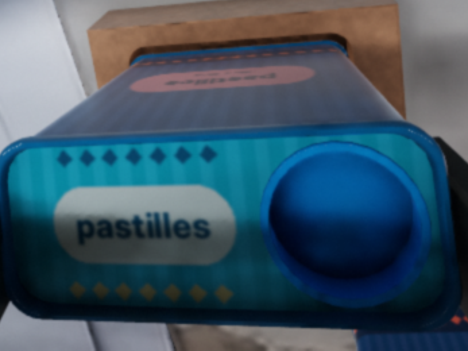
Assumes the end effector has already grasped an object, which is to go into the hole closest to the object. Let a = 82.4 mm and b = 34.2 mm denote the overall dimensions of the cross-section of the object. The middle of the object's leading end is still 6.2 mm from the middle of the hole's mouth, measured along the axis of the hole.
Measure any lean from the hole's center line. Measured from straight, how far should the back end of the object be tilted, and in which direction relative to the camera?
12°, away from the camera

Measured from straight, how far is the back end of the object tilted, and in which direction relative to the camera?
12°, toward the camera

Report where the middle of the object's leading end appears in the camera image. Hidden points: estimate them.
(237, 92)

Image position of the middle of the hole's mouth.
(238, 86)

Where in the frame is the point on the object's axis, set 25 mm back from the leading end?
(232, 112)

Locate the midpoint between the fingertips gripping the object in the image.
(211, 167)

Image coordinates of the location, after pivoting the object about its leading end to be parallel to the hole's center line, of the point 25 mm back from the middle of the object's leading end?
(232, 128)

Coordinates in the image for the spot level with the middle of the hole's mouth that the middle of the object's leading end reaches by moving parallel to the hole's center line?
(238, 84)
